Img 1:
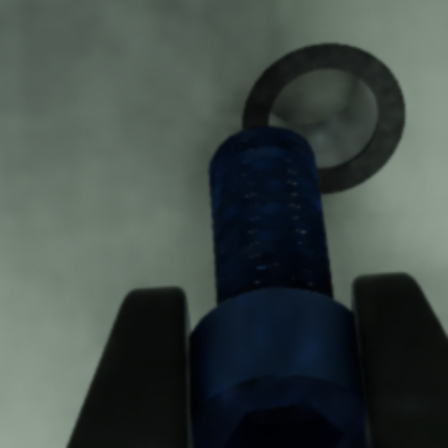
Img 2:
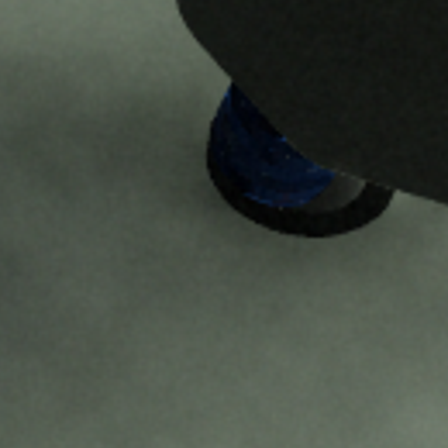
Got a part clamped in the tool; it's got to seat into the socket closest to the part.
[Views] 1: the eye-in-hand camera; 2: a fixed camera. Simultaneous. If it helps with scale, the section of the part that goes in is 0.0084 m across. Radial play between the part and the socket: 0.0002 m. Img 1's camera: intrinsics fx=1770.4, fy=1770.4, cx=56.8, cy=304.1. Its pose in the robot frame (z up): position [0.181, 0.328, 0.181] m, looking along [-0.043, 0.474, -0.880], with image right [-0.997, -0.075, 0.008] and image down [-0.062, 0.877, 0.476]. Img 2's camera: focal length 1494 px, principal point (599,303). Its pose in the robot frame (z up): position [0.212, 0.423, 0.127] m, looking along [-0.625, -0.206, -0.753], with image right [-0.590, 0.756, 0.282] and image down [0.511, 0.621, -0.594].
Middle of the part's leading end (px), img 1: (262,164)
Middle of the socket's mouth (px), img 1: (323,121)
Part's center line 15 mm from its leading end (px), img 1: (270,296)
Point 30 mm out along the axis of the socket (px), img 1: (388,298)
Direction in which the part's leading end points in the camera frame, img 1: [0.05, -0.68, 0.73]
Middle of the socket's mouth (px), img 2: (303,163)
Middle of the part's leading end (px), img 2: (272,152)
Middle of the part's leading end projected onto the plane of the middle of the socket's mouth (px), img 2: (261,213)
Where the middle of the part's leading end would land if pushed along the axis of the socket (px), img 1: (253,133)
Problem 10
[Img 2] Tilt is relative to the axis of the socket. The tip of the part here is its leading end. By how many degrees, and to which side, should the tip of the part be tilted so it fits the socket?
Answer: 10° to the right
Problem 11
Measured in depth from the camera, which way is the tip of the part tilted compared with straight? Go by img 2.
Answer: Away from the camera
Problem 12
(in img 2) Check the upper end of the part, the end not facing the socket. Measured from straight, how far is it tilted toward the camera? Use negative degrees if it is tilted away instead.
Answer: 11°
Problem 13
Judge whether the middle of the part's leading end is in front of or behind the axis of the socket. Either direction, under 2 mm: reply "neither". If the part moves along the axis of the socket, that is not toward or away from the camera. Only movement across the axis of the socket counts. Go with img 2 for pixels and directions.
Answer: In front
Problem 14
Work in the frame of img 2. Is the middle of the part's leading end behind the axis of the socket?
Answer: No
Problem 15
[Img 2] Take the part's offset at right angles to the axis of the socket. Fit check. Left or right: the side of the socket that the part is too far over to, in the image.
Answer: Left
